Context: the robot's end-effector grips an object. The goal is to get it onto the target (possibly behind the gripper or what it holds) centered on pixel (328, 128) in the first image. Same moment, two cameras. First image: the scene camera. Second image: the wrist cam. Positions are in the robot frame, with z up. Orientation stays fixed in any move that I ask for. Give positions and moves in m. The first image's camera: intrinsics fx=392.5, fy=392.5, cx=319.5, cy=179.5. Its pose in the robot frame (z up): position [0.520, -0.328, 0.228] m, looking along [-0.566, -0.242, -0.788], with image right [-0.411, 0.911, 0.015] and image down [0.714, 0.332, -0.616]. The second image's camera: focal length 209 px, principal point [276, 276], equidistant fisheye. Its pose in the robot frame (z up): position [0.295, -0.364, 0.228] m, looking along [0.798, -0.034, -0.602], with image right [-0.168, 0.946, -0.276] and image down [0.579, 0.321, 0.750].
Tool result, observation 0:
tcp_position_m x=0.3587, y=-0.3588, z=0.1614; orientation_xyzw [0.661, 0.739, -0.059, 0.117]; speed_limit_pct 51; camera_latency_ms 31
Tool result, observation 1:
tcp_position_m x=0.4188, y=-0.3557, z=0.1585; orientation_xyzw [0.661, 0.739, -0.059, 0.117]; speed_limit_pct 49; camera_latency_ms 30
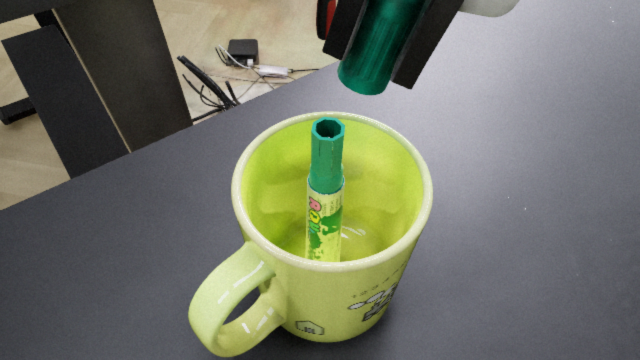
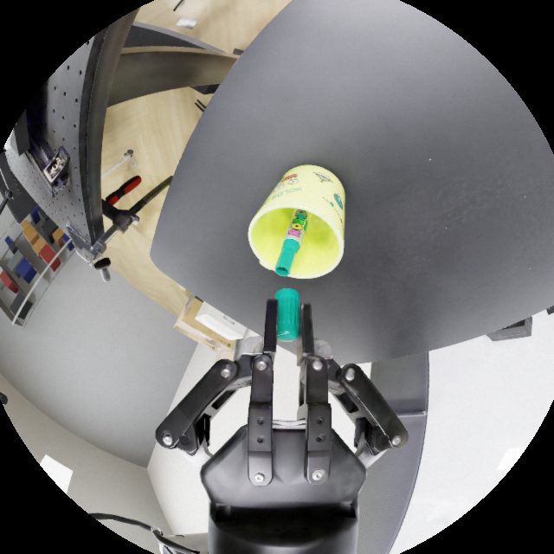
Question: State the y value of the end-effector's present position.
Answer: -0.3557 m
